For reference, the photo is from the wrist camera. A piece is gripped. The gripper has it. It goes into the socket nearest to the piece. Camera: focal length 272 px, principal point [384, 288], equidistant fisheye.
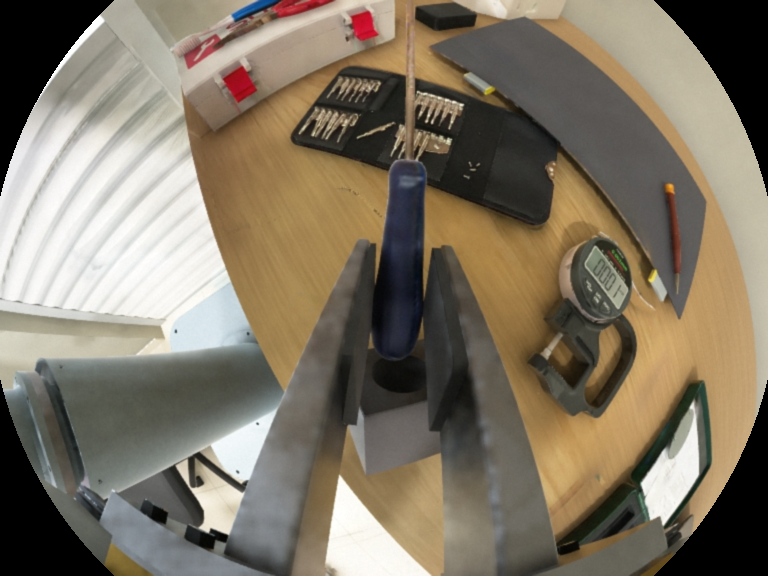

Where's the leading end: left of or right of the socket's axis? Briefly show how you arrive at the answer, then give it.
Leading end at [393, 355], socket at [401, 372]
Gap along the axis ≈ 2.9 mm
Pushed straight in, it lands at [392, 360]
Its miss has a component of 9.7 px left
Scale that way ≈ 2.61 px/mm
Offset = 9.7 / 2.61 = 3.7 mm
Final answer: Left

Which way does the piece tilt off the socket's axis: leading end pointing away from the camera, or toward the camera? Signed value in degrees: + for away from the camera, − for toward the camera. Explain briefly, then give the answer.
Leading end at [393, 355]
50 mm back along its center line: [402, 222]
If it were straight, that would be at [399, 223]
The difference has a component of 2.5 px away from the camera
At about 0.46 px/mm, that's 2.5 / 0.46 = 5.4 mm
Its tail end leans asin(5.4 / 50) = 6° that way, so its leading end points toward the camera
Final answer: -6

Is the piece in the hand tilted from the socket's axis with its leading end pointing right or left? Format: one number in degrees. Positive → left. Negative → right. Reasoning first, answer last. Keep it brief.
Leading end at [393, 355]
50 mm back along its center line: [402, 222]
If it were straight, that would be at [399, 223]
The difference has a component of 2.2 px right
At about 3.08 px/mm, that's 2.2 / 3.08 = 0.7 mm
Its tail end leans asin(0.7 / 50) = 1° that way, so its leading end points left
Final answer: 1

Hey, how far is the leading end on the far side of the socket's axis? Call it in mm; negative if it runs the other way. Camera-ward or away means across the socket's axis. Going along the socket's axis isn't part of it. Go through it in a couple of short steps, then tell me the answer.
Leading end at [393, 355], socket at [401, 372]
Gap along the axis ≈ 2.9 mm
Pushed straight in, it lands at [392, 360]
Its miss has a component of 10.5 px away from the camera
Scale that way ≈ 1.61 px/mm
Offset = 10.5 / 1.61 = 6.5 mm
Final answer: 6.5
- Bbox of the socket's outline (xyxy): [371, 354, 431, 393]
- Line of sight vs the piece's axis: 60°
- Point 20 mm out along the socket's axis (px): [405, 326]
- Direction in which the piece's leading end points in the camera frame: [-0.05, 0.96, 0.28]
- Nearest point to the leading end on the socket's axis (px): [402, 366]
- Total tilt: 6°
